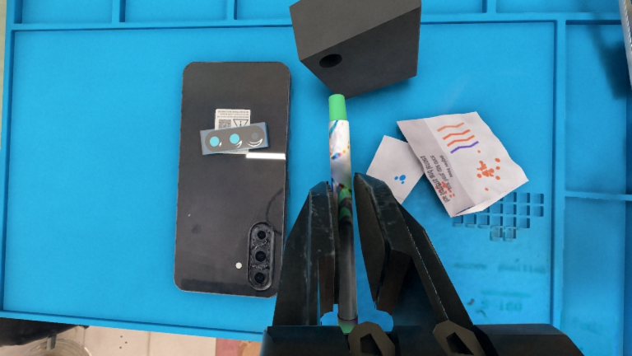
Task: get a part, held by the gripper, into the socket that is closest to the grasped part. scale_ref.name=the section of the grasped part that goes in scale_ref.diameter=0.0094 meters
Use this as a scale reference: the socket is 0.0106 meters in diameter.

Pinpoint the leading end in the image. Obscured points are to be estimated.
(336, 96)
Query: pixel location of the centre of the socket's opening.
(330, 61)
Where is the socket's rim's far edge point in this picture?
(331, 67)
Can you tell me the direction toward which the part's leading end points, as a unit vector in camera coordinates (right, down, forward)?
[-0.04, -1.00, 0.01]
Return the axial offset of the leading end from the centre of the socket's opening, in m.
0.0156 m
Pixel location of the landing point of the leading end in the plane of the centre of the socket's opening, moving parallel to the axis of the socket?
(330, 63)
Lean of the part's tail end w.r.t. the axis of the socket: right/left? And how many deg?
Left, 8°
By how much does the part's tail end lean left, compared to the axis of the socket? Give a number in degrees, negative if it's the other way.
8
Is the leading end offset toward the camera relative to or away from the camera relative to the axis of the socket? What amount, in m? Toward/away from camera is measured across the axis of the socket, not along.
Away, 0.0018 m
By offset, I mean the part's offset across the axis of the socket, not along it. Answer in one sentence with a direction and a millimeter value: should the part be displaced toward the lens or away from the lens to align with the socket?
It should be displaced 1.8 mm toward the lens.
